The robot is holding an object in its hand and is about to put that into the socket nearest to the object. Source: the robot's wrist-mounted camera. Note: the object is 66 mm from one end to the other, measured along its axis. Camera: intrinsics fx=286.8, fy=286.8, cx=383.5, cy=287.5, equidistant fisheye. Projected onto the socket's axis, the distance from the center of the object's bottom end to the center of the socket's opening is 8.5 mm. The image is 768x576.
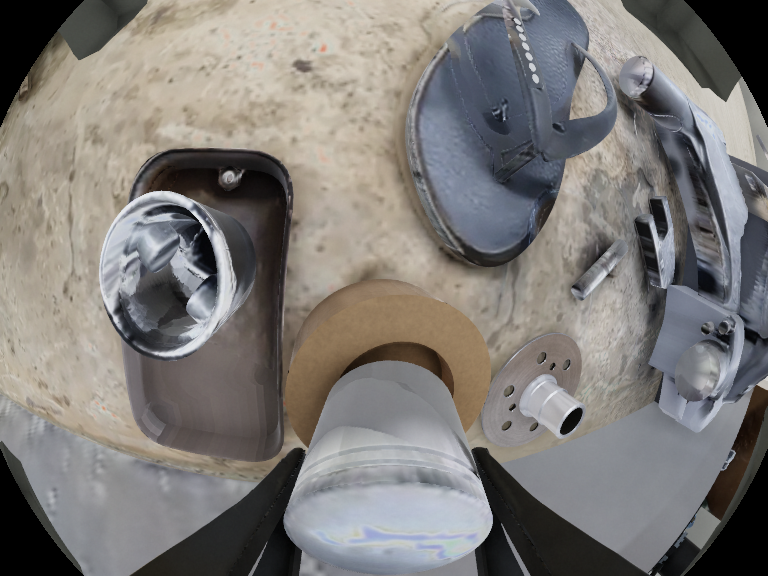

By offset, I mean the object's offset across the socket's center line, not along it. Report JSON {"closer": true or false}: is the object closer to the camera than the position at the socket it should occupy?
{"closer": false}

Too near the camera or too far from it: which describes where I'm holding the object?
Too far from it.

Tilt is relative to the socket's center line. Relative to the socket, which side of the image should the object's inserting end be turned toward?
Left

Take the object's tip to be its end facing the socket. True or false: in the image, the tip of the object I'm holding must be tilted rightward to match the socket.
False
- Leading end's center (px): (389, 418)
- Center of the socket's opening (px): (396, 401)
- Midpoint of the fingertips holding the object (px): (388, 463)
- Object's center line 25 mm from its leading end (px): (390, 458)
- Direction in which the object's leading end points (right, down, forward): [0.01, -0.21, 0.98]
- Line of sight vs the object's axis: 38 degrees
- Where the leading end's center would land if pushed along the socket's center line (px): (385, 408)
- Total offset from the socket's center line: 6.0 mm
